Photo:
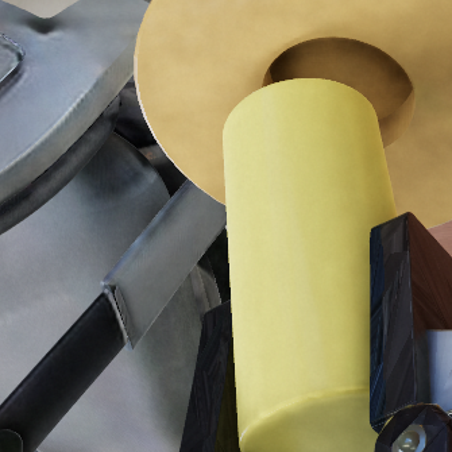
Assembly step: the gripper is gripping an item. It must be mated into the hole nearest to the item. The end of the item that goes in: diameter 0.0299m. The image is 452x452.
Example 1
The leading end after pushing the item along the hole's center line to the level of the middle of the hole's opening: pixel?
(306, 96)
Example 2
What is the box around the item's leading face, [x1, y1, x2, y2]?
[222, 76, 377, 177]
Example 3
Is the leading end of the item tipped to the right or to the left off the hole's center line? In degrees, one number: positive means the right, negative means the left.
-13
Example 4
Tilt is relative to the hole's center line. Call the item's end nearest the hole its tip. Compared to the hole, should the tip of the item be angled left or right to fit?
Right.
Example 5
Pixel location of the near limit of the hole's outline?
(348, 38)
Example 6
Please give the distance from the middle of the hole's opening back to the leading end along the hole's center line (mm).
10.1
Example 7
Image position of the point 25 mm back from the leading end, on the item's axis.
(314, 238)
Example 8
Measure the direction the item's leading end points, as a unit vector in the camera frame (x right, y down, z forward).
[-0.14, -0.70, 0.70]
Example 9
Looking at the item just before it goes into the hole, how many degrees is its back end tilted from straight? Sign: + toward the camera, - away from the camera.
-7°
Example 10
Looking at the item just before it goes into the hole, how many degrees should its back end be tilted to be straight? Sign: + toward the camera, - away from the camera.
+7°
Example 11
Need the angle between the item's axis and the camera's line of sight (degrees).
50
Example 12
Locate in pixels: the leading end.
(300, 130)
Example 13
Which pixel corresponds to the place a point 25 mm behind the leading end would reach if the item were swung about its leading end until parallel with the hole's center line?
(282, 226)
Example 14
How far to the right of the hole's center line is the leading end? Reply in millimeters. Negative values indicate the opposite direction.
-6.3
